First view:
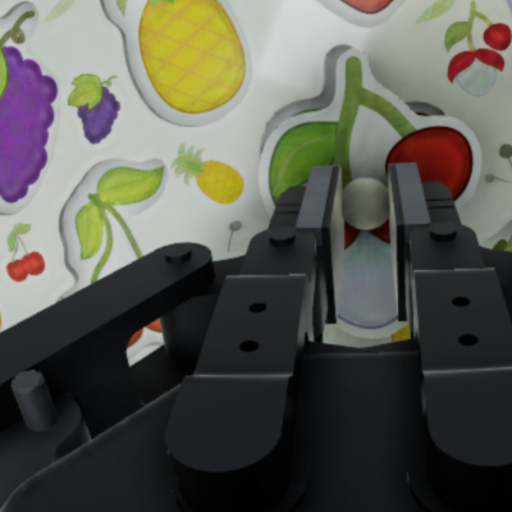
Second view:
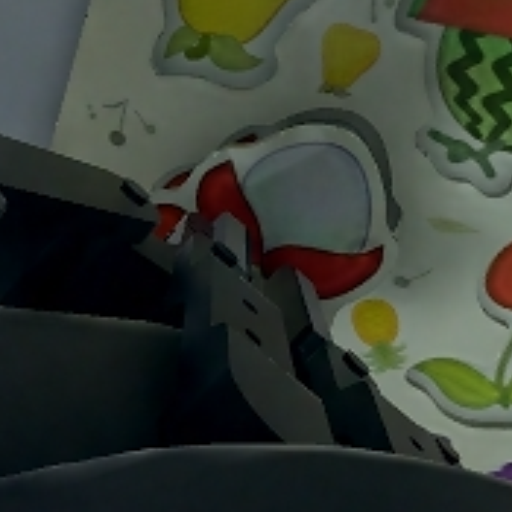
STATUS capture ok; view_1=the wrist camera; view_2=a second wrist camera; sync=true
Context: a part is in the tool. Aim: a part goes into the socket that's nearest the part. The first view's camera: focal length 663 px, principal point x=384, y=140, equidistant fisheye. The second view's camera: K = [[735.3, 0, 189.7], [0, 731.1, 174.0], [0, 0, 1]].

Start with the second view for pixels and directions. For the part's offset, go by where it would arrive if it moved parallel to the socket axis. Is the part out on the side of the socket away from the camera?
No
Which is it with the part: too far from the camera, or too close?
Too close to the camera, 2.7 mm.
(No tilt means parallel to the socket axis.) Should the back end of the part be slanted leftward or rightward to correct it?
It should be slanted leftward.
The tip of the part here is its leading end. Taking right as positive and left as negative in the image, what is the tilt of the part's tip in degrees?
-3°
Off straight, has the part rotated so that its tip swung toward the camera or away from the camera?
Away from the camera
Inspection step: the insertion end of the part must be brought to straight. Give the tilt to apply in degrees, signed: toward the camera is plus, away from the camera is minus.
6°
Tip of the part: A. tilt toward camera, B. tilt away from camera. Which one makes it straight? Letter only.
A
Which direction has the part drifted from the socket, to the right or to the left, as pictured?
It has drifted to the left.
